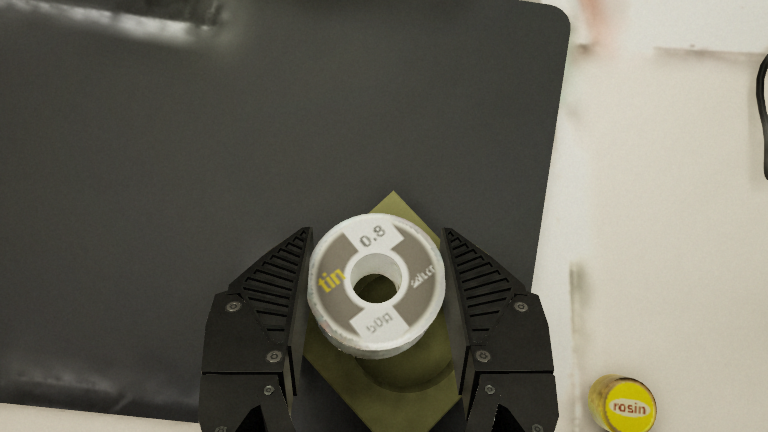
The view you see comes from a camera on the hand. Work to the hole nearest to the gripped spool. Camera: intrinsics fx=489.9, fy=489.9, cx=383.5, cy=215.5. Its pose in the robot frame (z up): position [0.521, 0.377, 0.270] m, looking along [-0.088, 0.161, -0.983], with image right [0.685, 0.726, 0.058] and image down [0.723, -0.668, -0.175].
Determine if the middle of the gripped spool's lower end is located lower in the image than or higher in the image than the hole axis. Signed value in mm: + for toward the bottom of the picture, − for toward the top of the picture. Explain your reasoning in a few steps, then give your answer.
Leading end at (374, 295), hole at (407, 329)
Gap along the axis ≈ 7.3 mm
Pushed straight in, it lands at (374, 295)
Its miss has a component of 33.1 px toward the top of the picture
Scale that way ≈ 2.15 px/mm
Offset = 33.1 / 2.15 = 15.4 mm
Answer: -15.4

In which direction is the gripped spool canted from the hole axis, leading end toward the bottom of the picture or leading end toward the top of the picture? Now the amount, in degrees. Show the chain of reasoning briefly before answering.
Leading end at (374, 295)
30 mm back along its center line: (377, 277)
If it were straight, that would be at (377, 294)
The difference has a component of 17.0 px toward the top of the picture
At about 2.51 px/mm, that's 17.0 / 2.51 = 6.8 mm
Its back end leans asin(6.8 / 30) = 13° that way, so its leading end points toward the bottom of the picture
Answer: 13° down

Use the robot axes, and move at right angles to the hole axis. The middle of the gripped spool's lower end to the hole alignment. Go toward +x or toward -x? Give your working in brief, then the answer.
Move to the right ≈ 15.9 mm, along [0.69, 0.73, 0.00]
Move toward the bottom of the picture ≈ 15.4 mm, along [0.73, -0.69, 0.00]
x: 15.9 × 0.69 + 15.4 × 0.73 = 22.2 mm
Answer: +x

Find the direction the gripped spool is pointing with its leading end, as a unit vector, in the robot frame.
[0.16, -0.16, -0.97]

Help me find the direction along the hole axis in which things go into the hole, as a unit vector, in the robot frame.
[0.00, 0.00, -1.00]

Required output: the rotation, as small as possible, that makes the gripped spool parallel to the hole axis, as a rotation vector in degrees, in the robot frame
[9, 9, 0]

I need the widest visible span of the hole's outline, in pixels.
126

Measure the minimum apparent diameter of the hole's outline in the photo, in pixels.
121

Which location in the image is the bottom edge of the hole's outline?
(408, 393)

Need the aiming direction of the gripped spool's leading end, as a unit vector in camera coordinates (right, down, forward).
[-0.06, 0.39, 0.92]
